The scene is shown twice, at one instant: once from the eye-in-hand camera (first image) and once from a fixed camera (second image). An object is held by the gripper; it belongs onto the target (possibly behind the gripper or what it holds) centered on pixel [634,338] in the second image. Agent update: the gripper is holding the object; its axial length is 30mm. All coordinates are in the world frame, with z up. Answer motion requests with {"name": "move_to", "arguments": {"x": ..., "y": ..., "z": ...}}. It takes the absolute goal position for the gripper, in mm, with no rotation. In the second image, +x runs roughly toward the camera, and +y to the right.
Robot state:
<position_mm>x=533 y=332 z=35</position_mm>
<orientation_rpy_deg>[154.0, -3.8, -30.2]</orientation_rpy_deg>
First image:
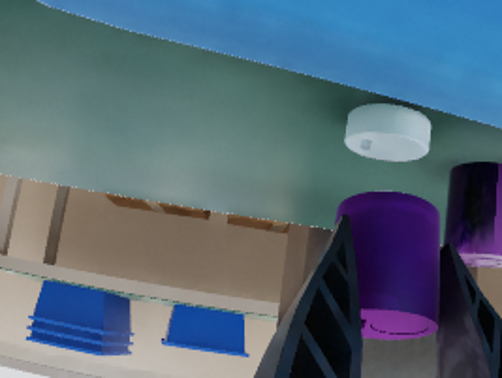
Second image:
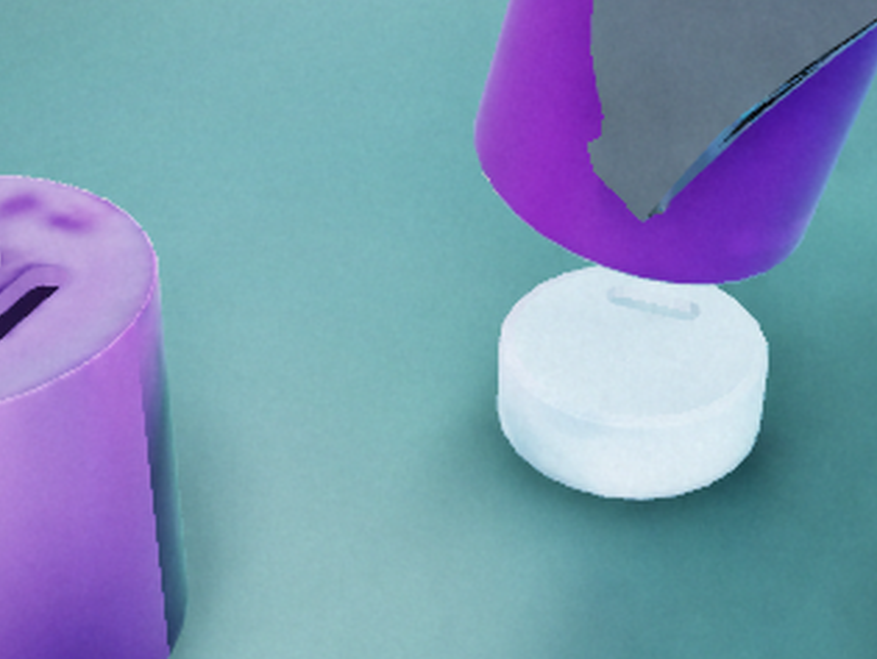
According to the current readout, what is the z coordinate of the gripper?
35
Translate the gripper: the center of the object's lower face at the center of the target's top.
{"name": "move_to", "arguments": {"x": 531, "y": 332, "z": 17}}
